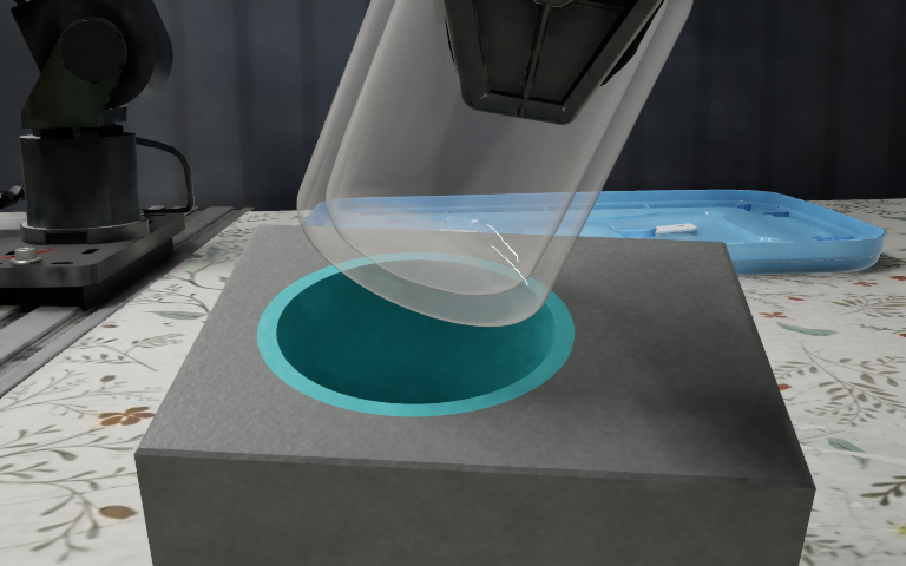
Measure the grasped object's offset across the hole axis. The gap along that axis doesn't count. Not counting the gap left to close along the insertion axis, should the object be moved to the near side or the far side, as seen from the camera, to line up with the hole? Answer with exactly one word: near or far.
near

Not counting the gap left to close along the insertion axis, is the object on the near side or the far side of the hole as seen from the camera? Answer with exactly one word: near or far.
far

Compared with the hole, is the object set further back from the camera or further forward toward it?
Further back

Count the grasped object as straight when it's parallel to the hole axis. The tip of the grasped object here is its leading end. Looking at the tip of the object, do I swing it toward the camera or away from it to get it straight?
Away

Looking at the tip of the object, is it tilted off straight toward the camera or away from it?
Toward

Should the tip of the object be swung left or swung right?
It should be swung right.

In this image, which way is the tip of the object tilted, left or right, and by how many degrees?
Left, 22.3 degrees
